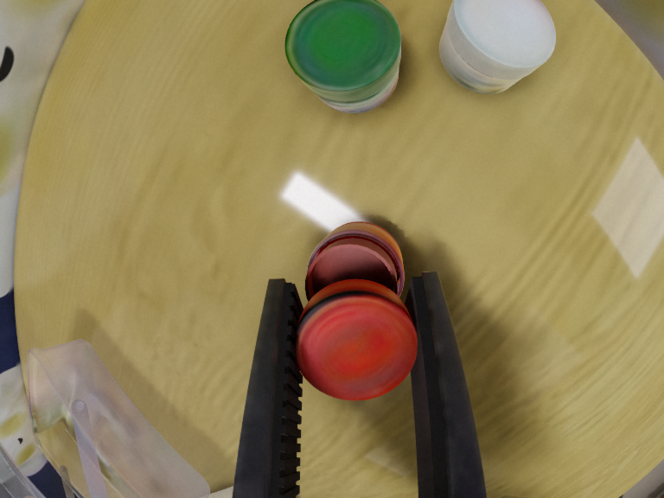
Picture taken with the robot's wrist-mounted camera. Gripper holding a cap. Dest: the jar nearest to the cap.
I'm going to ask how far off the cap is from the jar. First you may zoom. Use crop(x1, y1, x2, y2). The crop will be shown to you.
crop(220, 230, 470, 480)
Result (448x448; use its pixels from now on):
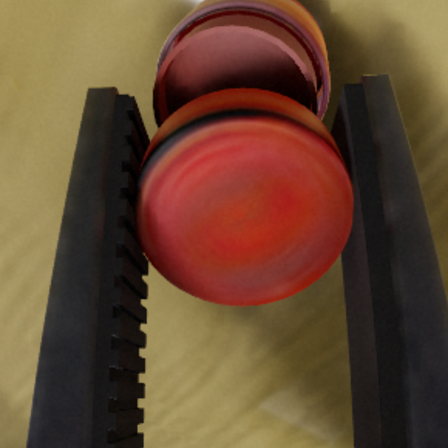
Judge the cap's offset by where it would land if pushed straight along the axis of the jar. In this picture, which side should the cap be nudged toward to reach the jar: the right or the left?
It should be nudged toward the left.
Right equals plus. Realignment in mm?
-5.0 mm
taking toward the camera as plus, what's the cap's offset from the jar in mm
-10.9 mm
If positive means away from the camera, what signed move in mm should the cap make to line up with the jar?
-10.9 mm
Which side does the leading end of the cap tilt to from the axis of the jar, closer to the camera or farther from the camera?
farther
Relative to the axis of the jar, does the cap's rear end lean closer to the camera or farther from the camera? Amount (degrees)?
6° closer
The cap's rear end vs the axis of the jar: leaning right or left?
right
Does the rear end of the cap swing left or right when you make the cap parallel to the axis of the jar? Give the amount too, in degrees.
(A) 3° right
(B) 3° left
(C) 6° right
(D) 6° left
D
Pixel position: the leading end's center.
(242, 185)
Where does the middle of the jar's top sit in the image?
(233, 107)
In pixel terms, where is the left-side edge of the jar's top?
(153, 84)
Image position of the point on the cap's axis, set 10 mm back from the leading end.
(243, 213)
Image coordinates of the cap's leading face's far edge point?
(217, 267)
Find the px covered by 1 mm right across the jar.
6.0
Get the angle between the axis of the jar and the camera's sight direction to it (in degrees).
22
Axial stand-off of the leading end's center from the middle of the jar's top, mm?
5.0 mm
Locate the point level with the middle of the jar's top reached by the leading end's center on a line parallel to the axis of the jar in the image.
(245, 171)
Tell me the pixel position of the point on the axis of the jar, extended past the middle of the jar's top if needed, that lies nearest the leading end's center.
(229, 119)
